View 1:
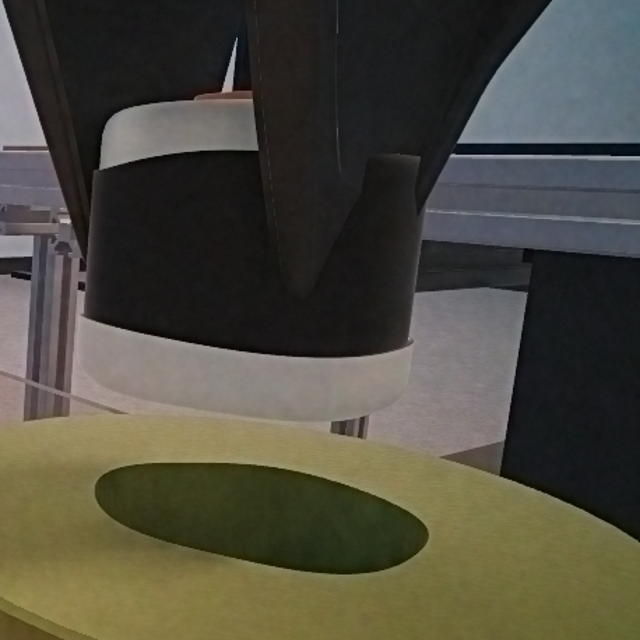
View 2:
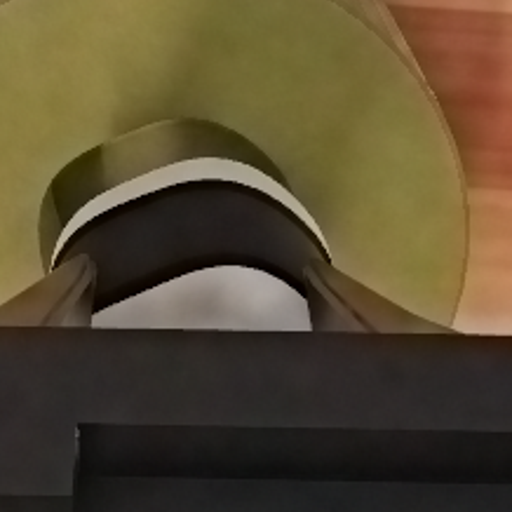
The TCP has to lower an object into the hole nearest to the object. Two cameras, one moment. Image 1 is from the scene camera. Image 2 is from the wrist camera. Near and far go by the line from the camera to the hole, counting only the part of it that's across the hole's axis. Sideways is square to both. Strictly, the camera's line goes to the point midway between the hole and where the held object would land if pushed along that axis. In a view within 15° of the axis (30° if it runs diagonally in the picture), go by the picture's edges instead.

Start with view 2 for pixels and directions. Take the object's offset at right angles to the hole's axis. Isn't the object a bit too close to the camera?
Yes
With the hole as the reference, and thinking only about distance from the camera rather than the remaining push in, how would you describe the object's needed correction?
Further from the camera
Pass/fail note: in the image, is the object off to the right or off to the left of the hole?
Off to the right
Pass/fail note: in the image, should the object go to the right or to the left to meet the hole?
To the left
